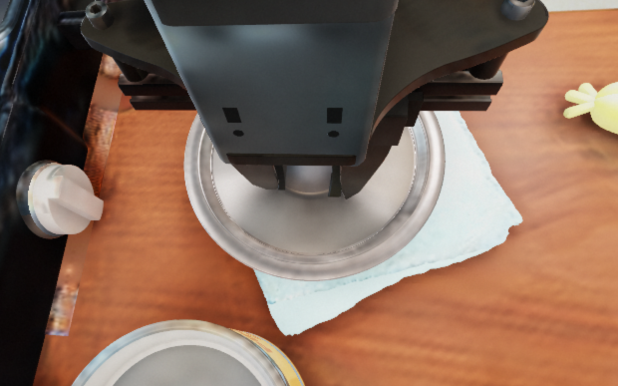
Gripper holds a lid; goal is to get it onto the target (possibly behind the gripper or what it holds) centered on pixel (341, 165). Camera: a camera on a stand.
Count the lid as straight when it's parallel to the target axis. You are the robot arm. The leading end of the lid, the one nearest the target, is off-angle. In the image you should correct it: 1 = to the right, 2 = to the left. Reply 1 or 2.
1

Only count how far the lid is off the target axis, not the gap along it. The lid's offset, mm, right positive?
-11.8 mm

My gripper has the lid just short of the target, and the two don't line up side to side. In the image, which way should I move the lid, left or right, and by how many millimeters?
Right, 11.8 mm

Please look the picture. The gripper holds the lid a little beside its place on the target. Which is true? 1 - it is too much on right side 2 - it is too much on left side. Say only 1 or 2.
2
